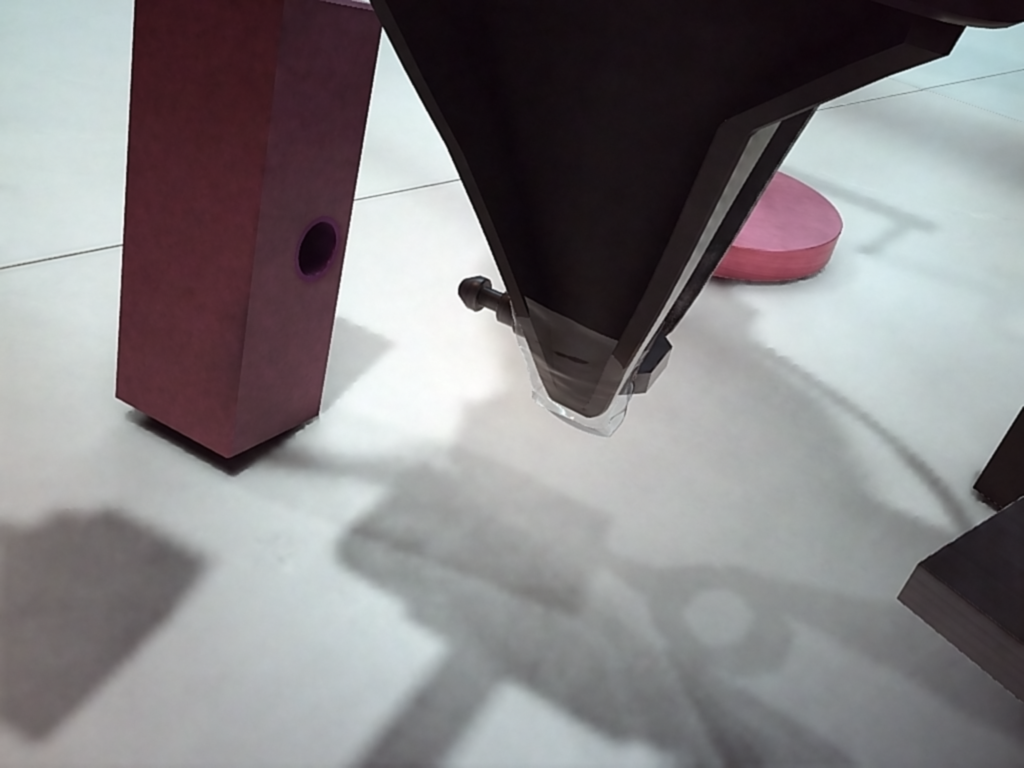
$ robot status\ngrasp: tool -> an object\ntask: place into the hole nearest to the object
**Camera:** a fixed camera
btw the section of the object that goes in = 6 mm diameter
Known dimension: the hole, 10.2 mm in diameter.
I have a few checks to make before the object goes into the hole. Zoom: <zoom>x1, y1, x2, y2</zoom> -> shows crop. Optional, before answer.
<zoom>190, 80, 540, 430</zoom>
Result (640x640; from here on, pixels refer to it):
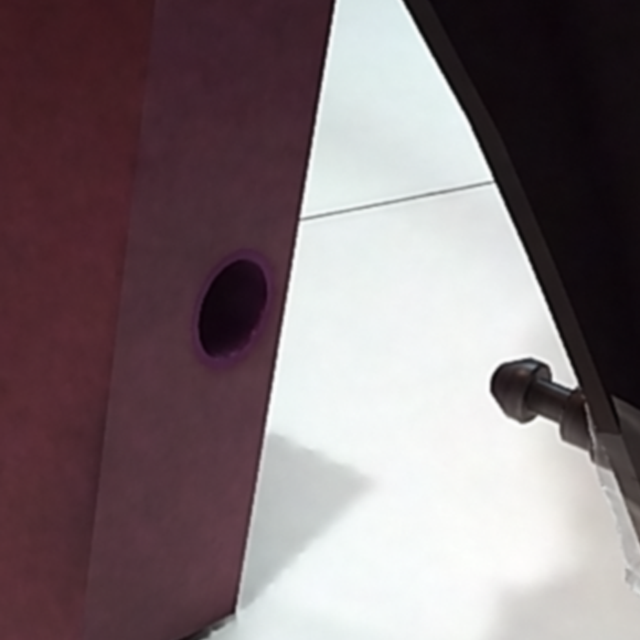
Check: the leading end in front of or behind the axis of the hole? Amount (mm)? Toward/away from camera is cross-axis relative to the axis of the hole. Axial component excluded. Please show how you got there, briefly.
Leading end at (496, 378), hole at (233, 309)
Gap along the axis ≈ 27.5 mm
Pushed straight in, it lands at (260, 282)
Its miss has a component of 14.8 px away from the viewer
Scale that way ≈ 5.96 px/mm
Offset = 14.8 / 5.96 = 2.5 mm
Answer: 2.5 mm behind
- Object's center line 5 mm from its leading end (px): (542, 397)
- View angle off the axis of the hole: 56°
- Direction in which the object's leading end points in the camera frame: [-0.86, -0.39, 0.33]
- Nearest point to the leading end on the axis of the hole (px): (471, 409)
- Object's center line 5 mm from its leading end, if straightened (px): (542, 396)
